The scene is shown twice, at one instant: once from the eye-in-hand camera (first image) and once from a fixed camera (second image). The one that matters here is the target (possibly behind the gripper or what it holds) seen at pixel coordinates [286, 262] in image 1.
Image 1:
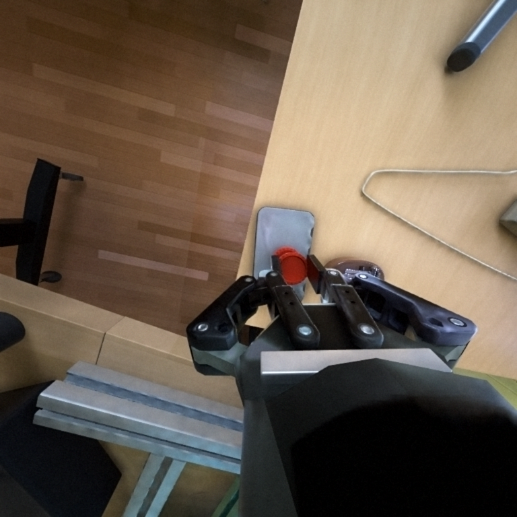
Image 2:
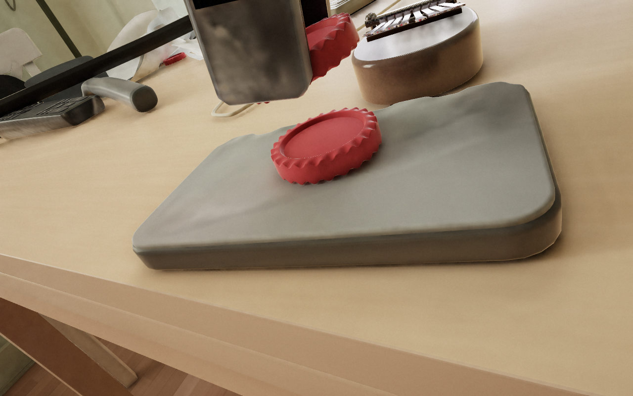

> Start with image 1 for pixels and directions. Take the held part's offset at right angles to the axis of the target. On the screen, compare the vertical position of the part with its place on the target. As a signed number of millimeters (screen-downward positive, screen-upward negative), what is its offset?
+1 mm
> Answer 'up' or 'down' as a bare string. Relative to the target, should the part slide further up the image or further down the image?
up
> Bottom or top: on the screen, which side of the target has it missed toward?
bottom
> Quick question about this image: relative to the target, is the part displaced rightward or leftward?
It's displaced rightward.
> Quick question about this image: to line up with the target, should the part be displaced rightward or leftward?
It should be displaced leftward.
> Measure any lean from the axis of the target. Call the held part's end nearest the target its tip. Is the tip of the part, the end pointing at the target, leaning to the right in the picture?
Yes
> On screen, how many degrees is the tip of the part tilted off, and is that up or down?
8°, down
